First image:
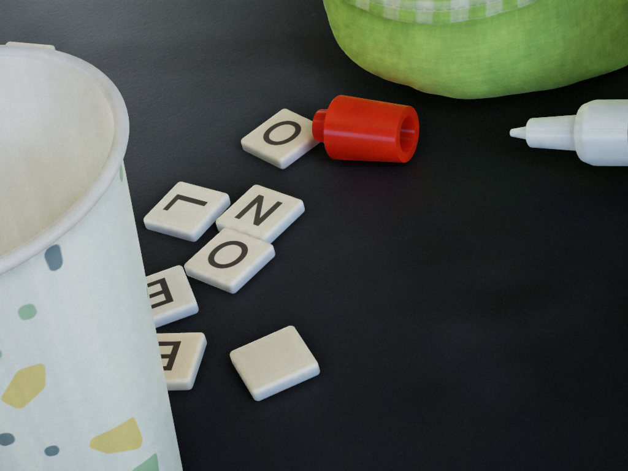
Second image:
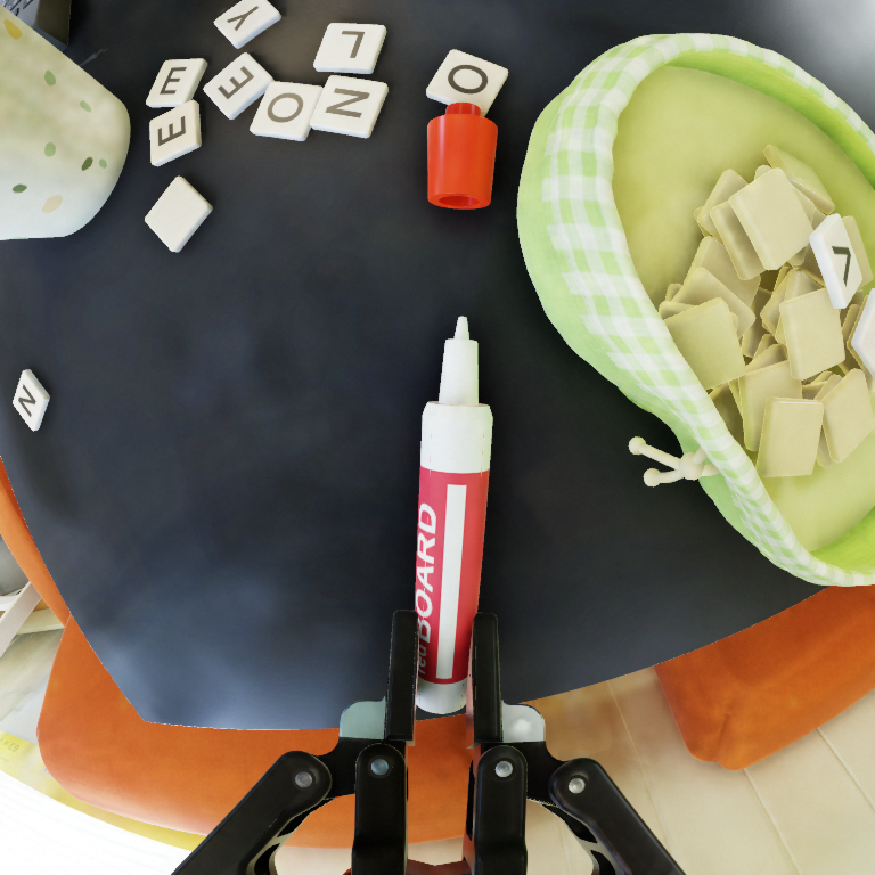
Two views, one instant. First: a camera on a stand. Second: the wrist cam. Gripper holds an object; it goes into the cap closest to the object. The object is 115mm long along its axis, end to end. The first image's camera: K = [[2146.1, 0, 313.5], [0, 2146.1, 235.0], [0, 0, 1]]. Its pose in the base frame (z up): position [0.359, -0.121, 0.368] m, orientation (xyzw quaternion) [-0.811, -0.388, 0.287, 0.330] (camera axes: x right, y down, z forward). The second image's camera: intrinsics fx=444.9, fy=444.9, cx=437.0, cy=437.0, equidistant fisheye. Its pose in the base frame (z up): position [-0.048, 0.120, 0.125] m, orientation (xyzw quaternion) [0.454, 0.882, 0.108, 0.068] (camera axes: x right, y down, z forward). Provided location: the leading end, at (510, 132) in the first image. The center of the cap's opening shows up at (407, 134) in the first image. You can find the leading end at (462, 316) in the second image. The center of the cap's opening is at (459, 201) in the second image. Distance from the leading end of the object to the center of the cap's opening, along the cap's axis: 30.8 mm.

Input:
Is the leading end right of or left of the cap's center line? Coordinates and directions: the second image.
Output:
right
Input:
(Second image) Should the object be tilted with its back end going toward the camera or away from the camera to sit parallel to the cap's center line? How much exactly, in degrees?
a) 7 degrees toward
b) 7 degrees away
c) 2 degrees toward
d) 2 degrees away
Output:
b
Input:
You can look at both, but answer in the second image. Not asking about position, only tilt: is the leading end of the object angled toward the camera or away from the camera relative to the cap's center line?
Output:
away
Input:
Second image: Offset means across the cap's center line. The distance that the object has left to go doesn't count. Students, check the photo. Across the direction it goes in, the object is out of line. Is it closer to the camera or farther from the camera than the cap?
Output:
Closer
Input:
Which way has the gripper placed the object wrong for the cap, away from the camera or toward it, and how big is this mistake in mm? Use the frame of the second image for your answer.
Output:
Toward the camera, 2.4 mm.
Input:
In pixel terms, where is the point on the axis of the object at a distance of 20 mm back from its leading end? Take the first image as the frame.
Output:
(577, 132)
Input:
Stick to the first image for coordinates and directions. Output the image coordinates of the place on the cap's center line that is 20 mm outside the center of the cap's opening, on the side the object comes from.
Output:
(473, 141)
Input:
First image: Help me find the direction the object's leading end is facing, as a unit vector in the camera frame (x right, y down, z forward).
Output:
[-0.86, -0.02, 0.51]
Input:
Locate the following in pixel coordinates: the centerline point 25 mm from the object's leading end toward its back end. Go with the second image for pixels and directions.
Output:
(457, 414)
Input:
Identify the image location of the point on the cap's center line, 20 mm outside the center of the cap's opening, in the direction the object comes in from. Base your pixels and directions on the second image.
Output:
(455, 275)
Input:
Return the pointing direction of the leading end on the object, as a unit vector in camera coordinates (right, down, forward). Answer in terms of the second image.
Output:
[0.05, -0.99, -0.14]
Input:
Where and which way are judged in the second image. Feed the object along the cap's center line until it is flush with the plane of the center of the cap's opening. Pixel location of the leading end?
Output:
(468, 199)
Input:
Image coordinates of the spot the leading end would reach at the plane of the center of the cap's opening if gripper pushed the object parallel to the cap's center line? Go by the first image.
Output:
(409, 122)
